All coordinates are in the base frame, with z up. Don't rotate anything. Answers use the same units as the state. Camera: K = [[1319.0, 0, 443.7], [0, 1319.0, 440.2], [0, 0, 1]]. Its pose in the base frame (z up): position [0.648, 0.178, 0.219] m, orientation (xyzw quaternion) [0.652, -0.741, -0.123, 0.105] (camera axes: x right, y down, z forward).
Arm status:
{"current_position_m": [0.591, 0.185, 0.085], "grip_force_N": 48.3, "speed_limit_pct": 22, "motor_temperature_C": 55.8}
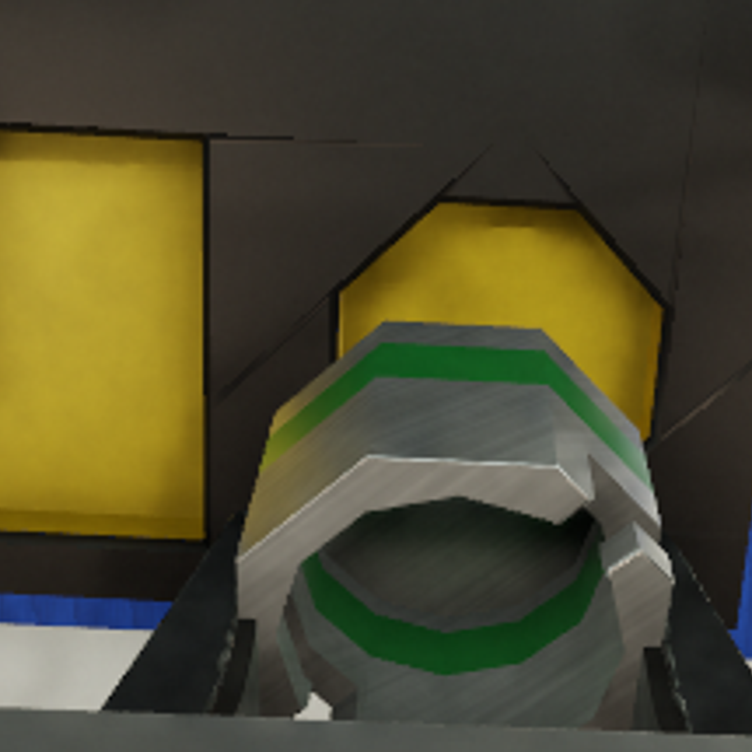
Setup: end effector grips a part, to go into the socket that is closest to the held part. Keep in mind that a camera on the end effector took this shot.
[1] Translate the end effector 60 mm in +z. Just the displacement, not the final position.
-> [0.000, 0.000, 0.060]

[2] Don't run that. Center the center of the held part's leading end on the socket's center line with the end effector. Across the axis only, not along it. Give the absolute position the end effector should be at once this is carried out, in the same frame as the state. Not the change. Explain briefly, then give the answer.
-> Now at [0.591, 0.185, 0.085]
Move by [0.006, -0.007, 0.000]
x: 0.591 + 0.006 = 0.597
y: 0.185 - 0.007 = 0.178
z: 0.085 + 0.000 = 0.085
Answer: [0.597, 0.178, 0.085]
